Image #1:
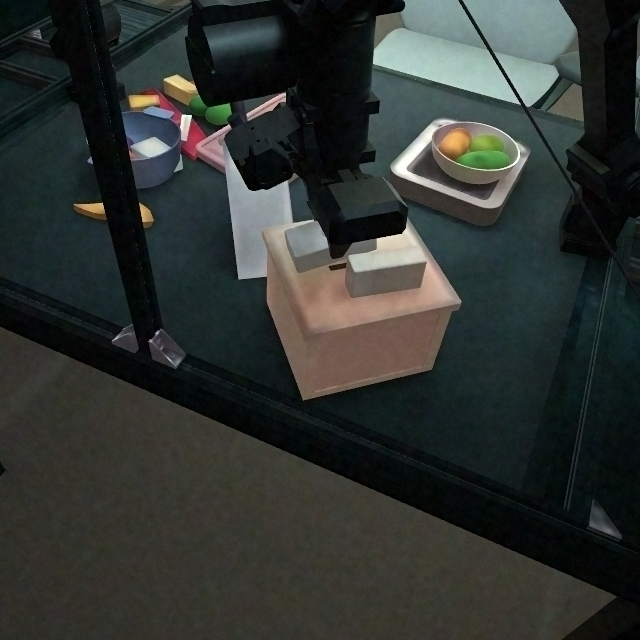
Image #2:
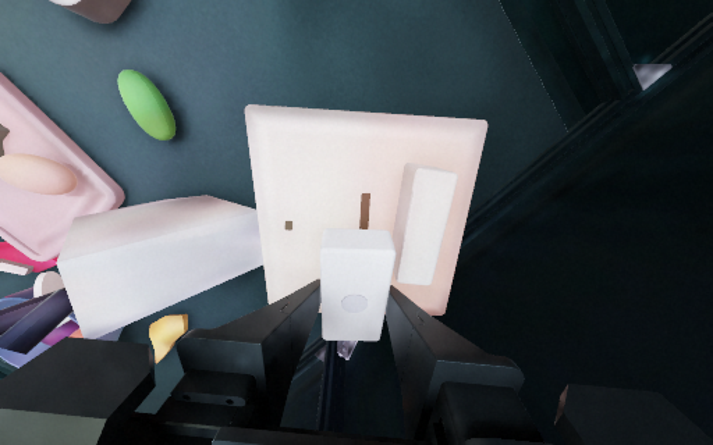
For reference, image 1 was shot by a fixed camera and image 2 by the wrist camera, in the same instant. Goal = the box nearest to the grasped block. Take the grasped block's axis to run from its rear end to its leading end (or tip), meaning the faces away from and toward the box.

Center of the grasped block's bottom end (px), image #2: [353, 276]
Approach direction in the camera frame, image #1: [-0.07, 0.67, 0.74]
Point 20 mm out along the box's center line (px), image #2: [364, 240]
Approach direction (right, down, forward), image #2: [-0.03, -0.34, 0.94]
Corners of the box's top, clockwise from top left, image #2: [243, 103], [490, 117], [444, 316], [266, 312]
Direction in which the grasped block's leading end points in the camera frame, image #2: [-0.03, -0.50, 0.86]
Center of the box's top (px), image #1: [357, 262]
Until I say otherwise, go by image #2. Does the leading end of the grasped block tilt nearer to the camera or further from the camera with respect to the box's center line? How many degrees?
Nearer, 10.2°
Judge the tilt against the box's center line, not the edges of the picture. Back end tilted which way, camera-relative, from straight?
Away from the camera.
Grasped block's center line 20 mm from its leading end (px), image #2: [354, 300]
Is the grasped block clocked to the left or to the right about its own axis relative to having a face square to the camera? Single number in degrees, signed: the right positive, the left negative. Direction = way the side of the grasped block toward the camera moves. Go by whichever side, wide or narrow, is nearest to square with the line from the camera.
4.0
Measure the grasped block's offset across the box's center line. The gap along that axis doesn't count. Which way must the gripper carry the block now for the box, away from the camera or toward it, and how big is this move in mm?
Toward the camera, 26.2 mm.
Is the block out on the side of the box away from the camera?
Yes
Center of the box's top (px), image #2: [362, 229]
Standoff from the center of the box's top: 20.3 mm
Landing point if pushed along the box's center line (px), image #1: [329, 264]
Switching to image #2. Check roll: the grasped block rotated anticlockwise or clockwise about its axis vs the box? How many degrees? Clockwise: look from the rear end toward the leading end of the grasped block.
Clockwise, 0.3°
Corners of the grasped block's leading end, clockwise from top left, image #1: [286, 246], [363, 223], [378, 250], [298, 274]
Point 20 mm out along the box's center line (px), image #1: [360, 247]
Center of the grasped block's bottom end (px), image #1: [331, 248]
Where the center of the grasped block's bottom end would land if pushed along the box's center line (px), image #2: [353, 261]
